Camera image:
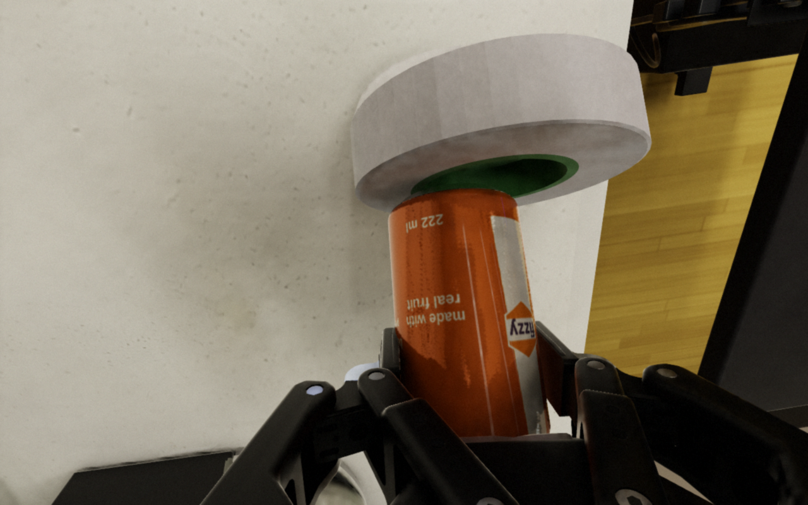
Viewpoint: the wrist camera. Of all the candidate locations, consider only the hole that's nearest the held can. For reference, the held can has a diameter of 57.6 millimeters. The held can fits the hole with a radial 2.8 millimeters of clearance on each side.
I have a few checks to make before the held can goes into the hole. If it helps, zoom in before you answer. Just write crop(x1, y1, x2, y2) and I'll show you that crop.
crop(260, 95, 670, 505)
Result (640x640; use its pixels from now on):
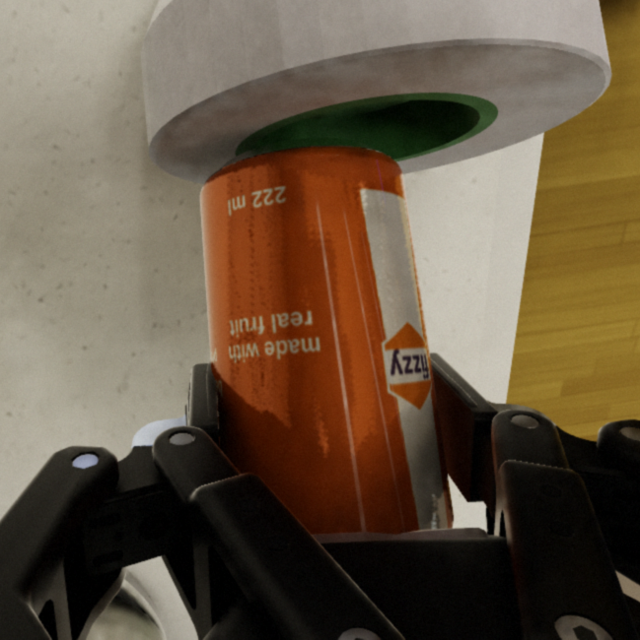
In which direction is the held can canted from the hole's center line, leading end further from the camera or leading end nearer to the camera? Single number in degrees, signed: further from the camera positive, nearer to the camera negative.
6
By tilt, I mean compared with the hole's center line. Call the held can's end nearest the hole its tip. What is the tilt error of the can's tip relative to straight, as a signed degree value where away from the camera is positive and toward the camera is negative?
+6°
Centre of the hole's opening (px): (360, 141)
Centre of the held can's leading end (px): (297, 169)
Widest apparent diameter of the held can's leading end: 169 px
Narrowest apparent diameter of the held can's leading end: 56 px
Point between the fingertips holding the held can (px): (312, 384)
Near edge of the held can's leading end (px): (288, 138)
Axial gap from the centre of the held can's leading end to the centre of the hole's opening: 5.5 mm
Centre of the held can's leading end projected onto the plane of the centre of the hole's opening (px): (295, 150)
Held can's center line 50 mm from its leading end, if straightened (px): (316, 341)
